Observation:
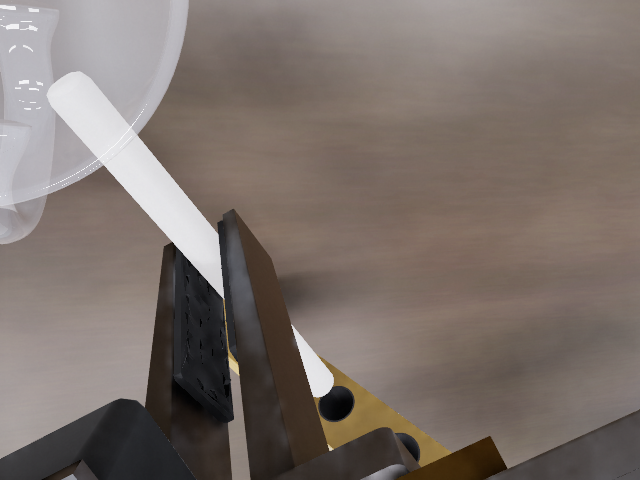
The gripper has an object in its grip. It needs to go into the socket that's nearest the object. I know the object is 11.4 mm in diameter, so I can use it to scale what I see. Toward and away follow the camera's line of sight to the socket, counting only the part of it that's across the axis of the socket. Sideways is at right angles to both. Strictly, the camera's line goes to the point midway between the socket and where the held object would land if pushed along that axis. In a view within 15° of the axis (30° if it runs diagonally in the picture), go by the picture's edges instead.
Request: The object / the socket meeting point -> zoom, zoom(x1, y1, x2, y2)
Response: zoom(270, 340, 370, 440)
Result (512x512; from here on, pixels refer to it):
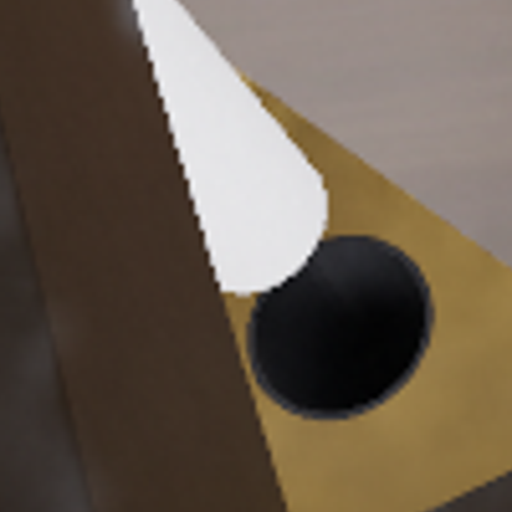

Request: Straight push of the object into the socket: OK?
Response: No. Swing the object's rear end 4 deg to the right and 7 deg nearer to the camera, pivoting on its leading end. Shift the object 0.7 mm to the right and 6.9 mm nearer to the camera. Then guide it straight in.
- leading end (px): [261, 227]
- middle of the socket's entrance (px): [339, 325]
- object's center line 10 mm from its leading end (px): [201, 157]
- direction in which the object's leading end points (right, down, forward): [0.43, 0.67, 0.60]
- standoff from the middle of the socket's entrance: 5.9 mm
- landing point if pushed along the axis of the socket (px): [286, 264]
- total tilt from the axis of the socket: 8 deg
